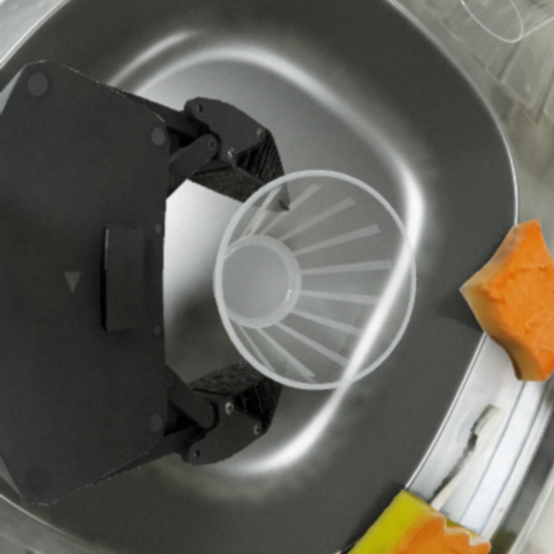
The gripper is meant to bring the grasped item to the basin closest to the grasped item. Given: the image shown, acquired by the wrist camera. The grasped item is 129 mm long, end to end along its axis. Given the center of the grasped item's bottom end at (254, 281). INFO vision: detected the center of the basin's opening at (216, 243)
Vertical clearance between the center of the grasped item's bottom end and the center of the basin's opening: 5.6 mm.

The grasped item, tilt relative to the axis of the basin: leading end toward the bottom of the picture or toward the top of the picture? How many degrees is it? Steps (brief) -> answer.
Leading end at (254, 281)
50 mm back along its center line: (273, 280)
If it were straight, that would be at (268, 280)
The difference has a component of 0.6 px toward the bottom of the picture
At about 1.68 px/mm, that's 0.6 / 1.68 = 0.4 mm
Its top leans asin(0.4 / 50) = 0° that way
=> 0°

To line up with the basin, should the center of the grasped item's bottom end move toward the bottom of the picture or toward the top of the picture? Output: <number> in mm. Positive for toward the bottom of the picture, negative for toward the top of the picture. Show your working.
Leading end at (254, 281), basin at (216, 243)
Gap along the axis ≈ 5.6 mm
Pushed straight in, it lands at (253, 281)
Its miss has a component of 39.0 px toward the bottom of the picture
Scale that way ≈ 1.37 px/mm
Offset = 39.0 / 1.37 = 28.5 mm
=> -28.5

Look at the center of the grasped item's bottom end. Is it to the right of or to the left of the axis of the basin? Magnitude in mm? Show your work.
Leading end at (254, 281), basin at (216, 243)
Gap along the axis ≈ 5.6 mm
Pushed straight in, it lands at (253, 281)
Its miss has a component of 37.1 px to the right
Scale that way ≈ 1.32 px/mm
Offset = 37.1 / 1.32 = 28.1 mm
=> 28.1 mm right

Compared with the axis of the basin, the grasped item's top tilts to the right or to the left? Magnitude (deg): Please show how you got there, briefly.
Leading end at (254, 281)
50 mm back along its center line: (273, 280)
If it were straight, that would be at (268, 280)
The difference has a component of 5.1 px to the right
At about 1.61 px/mm, that's 5.1 / 1.61 = 3.2 mm
Its top leans asin(3.2 / 50) = 4° that way, so its leading end points to the left
=> 4° right
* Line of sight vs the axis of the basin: 7°
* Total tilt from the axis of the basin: 4°
